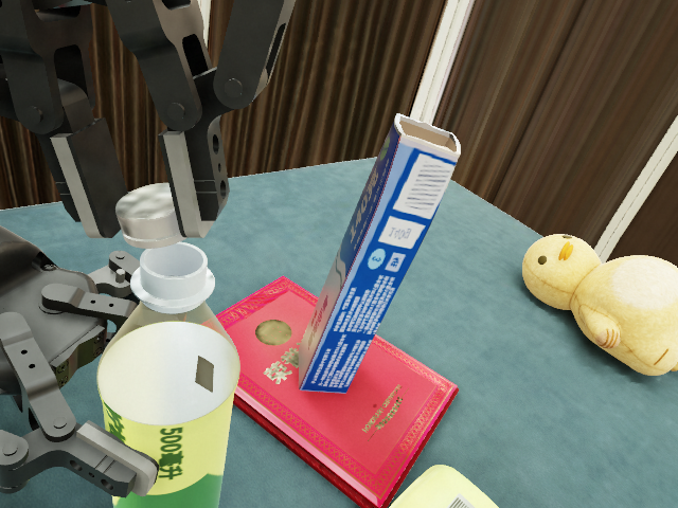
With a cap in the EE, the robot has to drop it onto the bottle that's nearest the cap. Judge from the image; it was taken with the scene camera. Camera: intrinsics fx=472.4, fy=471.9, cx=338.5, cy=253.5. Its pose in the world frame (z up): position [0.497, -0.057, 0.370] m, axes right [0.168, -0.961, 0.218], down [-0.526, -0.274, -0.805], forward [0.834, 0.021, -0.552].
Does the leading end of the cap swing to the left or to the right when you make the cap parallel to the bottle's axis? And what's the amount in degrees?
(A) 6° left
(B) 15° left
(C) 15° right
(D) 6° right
B
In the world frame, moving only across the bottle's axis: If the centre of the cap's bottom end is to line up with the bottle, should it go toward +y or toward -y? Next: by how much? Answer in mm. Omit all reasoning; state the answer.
5.0 mm -y
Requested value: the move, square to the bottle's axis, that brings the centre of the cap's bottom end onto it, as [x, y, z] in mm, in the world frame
[-0.4, -5.0, 0.0]
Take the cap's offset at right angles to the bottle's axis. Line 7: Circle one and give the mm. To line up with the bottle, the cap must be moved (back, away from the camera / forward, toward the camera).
Forward, toward the camera, 2.5 mm
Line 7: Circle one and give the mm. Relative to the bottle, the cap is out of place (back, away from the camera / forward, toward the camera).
Back, away from the camera, 2.5 mm
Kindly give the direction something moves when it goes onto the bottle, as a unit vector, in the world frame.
[0.00, 0.00, -1.00]
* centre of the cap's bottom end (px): (163, 227)
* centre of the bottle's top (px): (174, 258)
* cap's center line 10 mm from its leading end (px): (155, 204)
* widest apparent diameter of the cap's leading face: 79 px
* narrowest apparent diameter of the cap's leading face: 36 px
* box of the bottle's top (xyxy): [139, 240, 207, 278]
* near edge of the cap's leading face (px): (161, 247)
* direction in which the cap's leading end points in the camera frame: [0.05, 0.81, 0.58]
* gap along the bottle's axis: 12.6 mm
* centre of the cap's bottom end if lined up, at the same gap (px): (175, 231)
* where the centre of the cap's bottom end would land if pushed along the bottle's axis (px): (162, 254)
